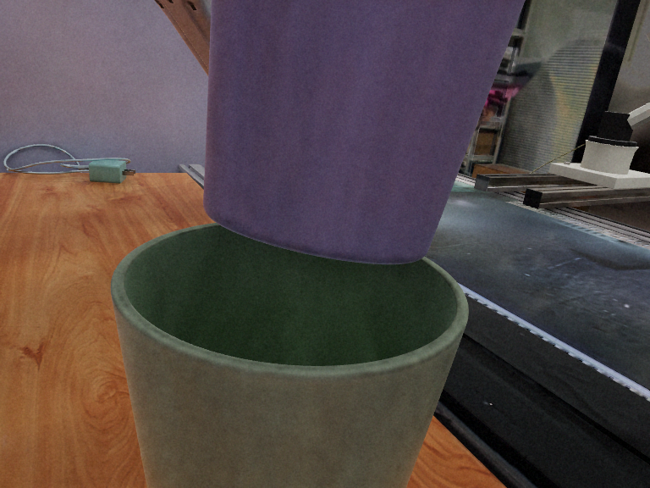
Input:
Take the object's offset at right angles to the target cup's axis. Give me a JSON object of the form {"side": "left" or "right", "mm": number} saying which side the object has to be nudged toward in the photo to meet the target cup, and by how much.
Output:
{"side": "left", "mm": 4}
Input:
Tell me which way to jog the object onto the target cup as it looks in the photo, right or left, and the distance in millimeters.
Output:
Left, 4 millimeters
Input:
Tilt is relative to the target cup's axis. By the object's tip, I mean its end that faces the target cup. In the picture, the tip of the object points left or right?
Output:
left
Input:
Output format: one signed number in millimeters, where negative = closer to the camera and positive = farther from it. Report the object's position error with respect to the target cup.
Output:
10
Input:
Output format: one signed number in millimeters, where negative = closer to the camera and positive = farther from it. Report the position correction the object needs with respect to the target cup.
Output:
-10
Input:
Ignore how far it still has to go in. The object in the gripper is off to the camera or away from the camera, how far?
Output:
Away from the camera, 10 mm.
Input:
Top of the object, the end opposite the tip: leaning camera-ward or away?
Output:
Away
